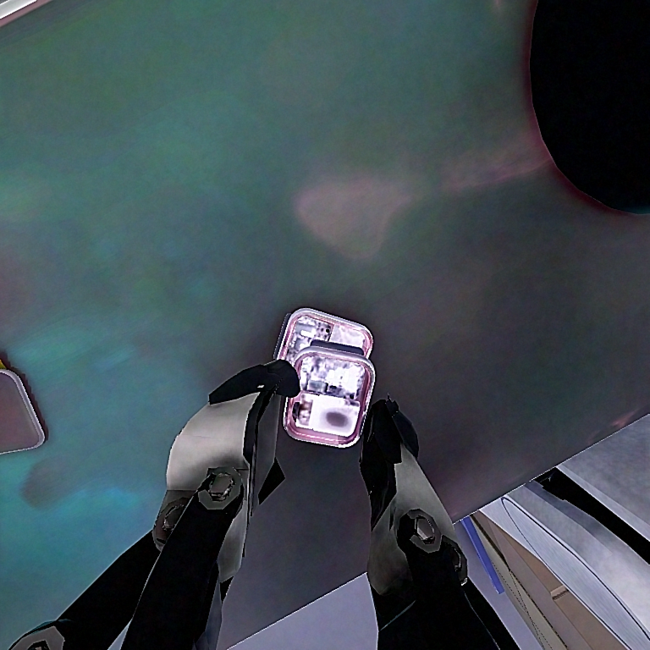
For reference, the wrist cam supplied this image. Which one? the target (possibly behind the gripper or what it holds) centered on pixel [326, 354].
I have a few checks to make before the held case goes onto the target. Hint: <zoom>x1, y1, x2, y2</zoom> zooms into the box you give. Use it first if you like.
<zoom>200, 250, 440, 490</zoom>
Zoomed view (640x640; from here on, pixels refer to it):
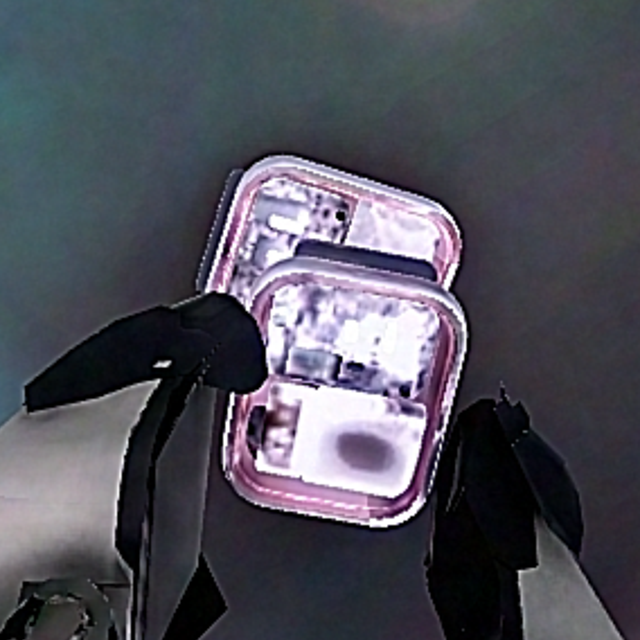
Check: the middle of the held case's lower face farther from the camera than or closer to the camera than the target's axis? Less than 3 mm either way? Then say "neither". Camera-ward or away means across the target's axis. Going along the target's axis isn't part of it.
Farther
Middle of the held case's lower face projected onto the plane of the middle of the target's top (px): (338, 361)
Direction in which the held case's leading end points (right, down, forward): [0.02, -0.21, 0.98]
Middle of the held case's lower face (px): (341, 370)
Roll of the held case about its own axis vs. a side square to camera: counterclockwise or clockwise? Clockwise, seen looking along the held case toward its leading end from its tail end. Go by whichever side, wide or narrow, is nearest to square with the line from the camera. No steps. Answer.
Clockwise
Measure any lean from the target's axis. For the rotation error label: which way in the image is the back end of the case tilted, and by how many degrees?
Left, 8°
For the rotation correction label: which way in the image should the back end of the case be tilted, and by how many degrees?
Right, 8°
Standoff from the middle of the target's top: 4.0 mm
